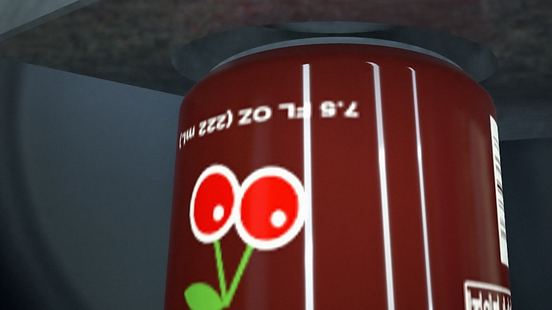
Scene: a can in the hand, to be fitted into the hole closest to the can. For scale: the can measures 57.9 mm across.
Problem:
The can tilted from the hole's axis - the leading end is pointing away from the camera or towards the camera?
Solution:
Away
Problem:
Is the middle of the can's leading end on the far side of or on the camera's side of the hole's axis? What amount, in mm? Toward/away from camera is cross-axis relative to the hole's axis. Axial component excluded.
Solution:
Far side, 0.3 mm
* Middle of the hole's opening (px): (330, 71)
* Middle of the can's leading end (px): (333, 94)
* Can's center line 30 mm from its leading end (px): (333, 251)
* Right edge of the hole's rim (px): (493, 73)
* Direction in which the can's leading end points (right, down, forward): [0.03, -0.95, 0.31]
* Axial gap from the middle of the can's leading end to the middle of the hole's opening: 4.4 mm
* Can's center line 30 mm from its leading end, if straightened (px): (330, 253)
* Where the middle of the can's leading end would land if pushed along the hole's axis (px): (333, 71)
